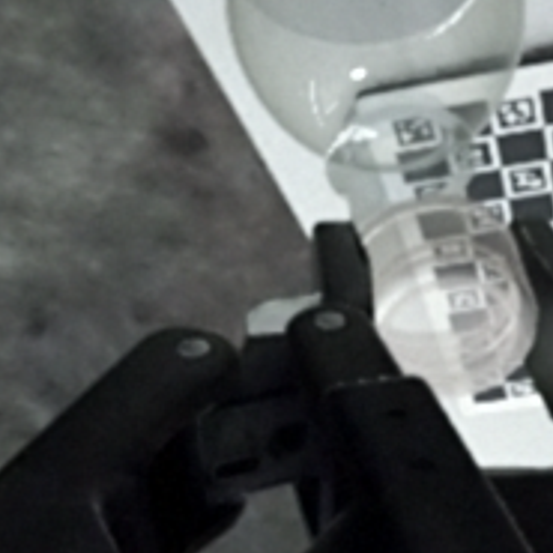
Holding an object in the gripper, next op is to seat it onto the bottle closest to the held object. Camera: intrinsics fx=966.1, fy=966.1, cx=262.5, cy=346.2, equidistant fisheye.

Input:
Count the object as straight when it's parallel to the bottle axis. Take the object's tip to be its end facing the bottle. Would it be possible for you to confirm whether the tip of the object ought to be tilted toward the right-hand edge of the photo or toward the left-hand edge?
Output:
It ought to be tilted toward the right-hand edge.
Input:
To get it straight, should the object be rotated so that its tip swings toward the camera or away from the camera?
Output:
Toward the camera
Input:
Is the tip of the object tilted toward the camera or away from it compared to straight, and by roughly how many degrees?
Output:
Away from the camera, 15°
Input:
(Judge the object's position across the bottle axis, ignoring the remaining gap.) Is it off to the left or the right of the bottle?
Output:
right
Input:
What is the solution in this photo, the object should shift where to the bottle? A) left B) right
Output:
A
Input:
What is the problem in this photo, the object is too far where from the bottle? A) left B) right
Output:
B
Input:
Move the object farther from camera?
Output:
Yes
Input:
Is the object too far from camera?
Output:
No
